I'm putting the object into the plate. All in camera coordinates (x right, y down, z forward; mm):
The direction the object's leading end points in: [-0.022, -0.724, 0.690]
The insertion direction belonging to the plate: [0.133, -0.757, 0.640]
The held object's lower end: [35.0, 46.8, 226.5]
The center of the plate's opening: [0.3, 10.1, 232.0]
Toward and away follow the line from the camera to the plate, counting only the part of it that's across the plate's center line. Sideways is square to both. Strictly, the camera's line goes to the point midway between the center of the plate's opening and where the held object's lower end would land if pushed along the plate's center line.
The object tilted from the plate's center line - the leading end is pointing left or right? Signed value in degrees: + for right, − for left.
-9
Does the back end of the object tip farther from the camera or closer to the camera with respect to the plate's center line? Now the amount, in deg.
3° closer
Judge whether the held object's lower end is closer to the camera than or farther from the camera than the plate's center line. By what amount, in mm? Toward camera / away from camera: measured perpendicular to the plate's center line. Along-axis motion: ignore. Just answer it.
19.7 mm farther
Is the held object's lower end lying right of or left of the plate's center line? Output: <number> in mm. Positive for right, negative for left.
38.5
